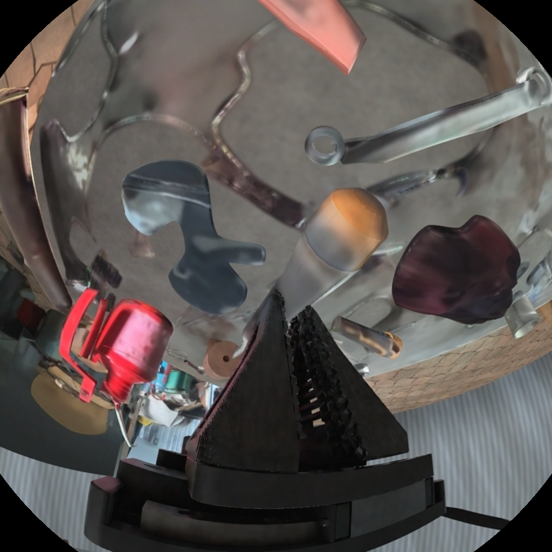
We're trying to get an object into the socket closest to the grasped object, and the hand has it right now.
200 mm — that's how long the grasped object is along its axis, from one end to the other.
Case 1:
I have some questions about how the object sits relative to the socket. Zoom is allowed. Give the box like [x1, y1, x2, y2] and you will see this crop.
[180, 310, 280, 410]
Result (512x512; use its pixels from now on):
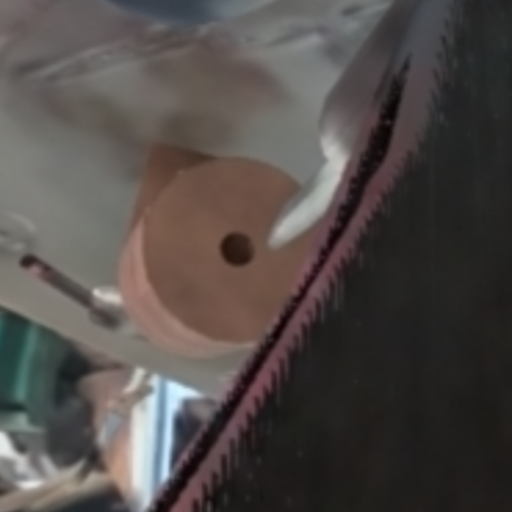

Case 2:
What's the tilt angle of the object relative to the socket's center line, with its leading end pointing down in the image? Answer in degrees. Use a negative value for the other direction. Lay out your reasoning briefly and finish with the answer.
Leading end at (273, 242)
30 mm back along its center line: (310, 205)
If it were straight, that would be at (308, 218)
The difference has a component of 13.5 px up in the image
At about 5.58 px/mm, that's 13.5 / 5.58 = 2.4 mm
Its rear end leans asin(2.4 / 30) = 5° that way, so its leading end points down in the image
Final answer: 5

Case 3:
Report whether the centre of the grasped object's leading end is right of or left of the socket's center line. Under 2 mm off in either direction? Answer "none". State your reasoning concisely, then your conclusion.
Leading end at (273, 242), socket at (237, 249)
Gap along the axis ≈ 19.1 mm
Pushed straight in, it lands at (255, 255)
Its miss has a component of 18.0 px right
Scale that way ≈ 4.7 px/mm
Offset = 18.0 / 4.7 = 3.8 mm
Final answer: Right

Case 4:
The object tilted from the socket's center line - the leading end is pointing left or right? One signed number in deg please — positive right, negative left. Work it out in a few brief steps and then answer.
Leading end at (273, 242)
30 mm back along its center line: (310, 205)
If it were straight, that would be at (308, 218)
The difference has a component of 1.7 px right
At about 5.66 px/mm, that's 1.7 / 5.66 = 0.3 mm
Its rear end leans asin(0.3 / 30) = 1° that way, so its leading end points left
Final answer: -1

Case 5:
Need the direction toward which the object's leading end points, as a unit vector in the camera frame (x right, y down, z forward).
[-0.37, 0.52, 0.76]
